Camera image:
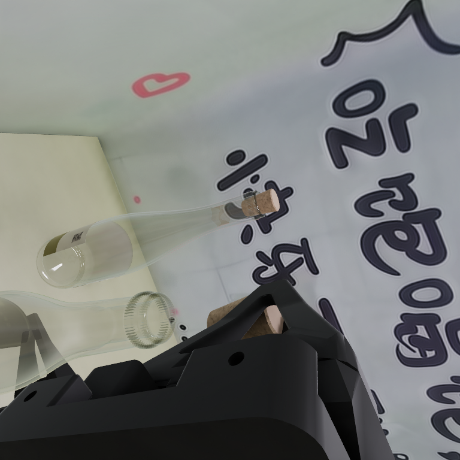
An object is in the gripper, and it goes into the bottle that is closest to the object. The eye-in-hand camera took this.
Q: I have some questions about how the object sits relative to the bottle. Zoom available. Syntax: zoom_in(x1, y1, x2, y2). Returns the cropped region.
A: zoom_in(90, 250, 280, 440)
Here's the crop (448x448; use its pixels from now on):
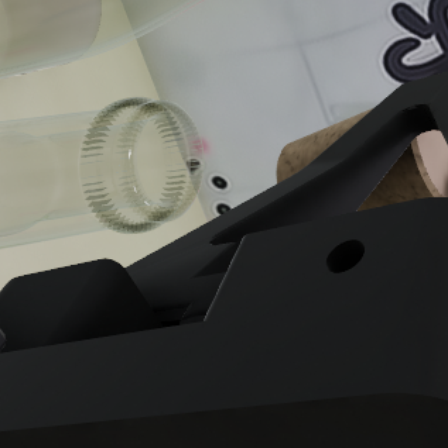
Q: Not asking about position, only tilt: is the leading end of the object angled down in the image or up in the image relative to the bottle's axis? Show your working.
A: Leading end at (296, 182)
30 mm back along its center line: (422, 149)
If it were straight, that would be at (427, 167)
The difference has a component of 18.0 px up in the image
At about 5.29 px/mm, that's 18.0 / 5.29 = 3.4 mm
Its rear end leans asin(3.4 / 30) = 7° that way, so its leading end points down in the image
So: Down
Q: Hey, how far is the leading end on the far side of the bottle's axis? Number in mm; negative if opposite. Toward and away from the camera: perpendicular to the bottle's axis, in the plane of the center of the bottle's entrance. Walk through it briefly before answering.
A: Leading end at (296, 182), bottle at (170, 158)
Gap along the axis ≈ 33.9 mm
Pushed straight in, it lands at (172, 197)
Its miss has a component of 0.3 px towards the camera
Scale that way ≈ 2.82 px/mm
Offset = 0.3 / 2.82 = 0.1 mm
So: -0.1
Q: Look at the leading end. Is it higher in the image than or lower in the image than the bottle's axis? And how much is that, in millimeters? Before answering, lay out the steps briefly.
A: Leading end at (296, 182), bottle at (170, 158)
Gap along the axis ≈ 33.9 mm
Pushed straight in, it lands at (172, 197)
Its miss has a component of 39.0 px down in the image
Scale that way ≈ 4.41 px/mm
Offset = 39.0 / 4.41 = 8.8 mm
So: 8.8 mm lower
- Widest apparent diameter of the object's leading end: 82 px
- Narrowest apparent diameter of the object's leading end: 41 px
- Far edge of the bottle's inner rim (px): (199, 155)
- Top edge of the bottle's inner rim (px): (167, 111)
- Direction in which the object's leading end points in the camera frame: [-0.85, 0.35, 0.40]
